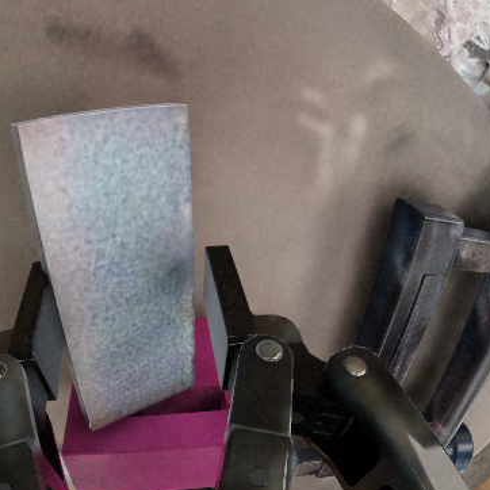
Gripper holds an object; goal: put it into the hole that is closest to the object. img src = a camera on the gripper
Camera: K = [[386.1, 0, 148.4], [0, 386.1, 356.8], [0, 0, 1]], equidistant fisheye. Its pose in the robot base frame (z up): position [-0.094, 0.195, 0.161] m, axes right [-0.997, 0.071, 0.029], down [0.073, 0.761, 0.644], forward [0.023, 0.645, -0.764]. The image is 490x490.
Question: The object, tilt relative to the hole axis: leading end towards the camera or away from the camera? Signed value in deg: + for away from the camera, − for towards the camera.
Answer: 0
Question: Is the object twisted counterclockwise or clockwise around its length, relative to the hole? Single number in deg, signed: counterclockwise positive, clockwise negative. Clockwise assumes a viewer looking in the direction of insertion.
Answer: 27
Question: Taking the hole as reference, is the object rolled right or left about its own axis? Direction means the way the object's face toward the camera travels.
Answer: Right
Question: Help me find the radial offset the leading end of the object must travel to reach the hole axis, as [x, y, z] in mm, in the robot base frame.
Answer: [-8.0, 0.0, -0.2]
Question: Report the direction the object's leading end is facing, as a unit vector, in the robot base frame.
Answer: [0.00, 1.00, 0.00]
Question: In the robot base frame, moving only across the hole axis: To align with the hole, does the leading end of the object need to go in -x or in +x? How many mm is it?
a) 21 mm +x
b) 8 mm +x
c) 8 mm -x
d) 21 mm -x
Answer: c
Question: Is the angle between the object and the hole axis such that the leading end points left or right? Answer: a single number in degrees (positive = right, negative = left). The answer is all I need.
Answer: 0
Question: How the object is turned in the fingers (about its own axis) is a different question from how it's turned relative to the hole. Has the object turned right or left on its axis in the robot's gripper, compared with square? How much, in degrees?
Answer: 27° right
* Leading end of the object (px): [141, 402]
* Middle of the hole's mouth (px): [161, 402]
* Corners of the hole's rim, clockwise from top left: [97, 394], [222, 385], [228, 409], [95, 419]
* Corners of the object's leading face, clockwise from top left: [84, 419], [184, 374], [195, 385], [92, 433]
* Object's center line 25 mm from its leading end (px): [135, 354]
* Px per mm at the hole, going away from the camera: 1.8
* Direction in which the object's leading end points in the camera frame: [0.07, 0.76, 0.65]
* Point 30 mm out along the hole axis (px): [156, 343]
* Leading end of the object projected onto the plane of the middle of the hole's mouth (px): [141, 403]
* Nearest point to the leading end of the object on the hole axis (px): [161, 400]
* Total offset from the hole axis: 8 mm
